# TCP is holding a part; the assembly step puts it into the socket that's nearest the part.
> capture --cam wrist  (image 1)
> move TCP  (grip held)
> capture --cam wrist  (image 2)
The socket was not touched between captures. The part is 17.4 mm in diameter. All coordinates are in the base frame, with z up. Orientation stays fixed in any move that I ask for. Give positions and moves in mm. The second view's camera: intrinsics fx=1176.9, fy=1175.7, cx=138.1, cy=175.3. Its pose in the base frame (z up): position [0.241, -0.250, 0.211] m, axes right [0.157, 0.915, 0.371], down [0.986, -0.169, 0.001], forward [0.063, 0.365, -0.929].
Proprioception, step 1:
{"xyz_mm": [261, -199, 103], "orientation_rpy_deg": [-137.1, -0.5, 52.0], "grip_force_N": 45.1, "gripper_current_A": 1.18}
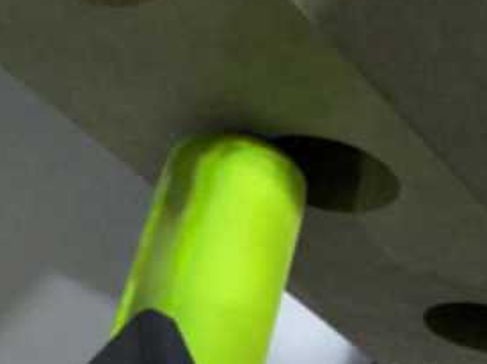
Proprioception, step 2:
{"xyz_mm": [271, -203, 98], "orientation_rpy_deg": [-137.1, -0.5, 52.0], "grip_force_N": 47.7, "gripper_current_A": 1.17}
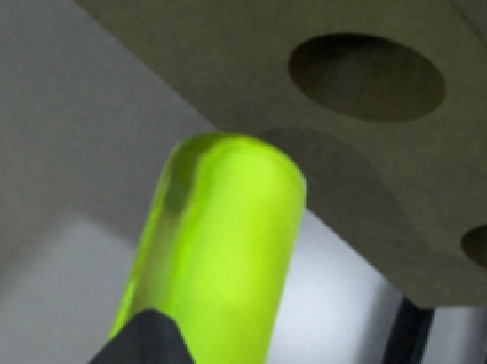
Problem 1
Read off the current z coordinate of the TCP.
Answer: 98 mm
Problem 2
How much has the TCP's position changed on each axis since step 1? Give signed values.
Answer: [10, -4, -5]
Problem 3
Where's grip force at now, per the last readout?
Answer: 47.7 N
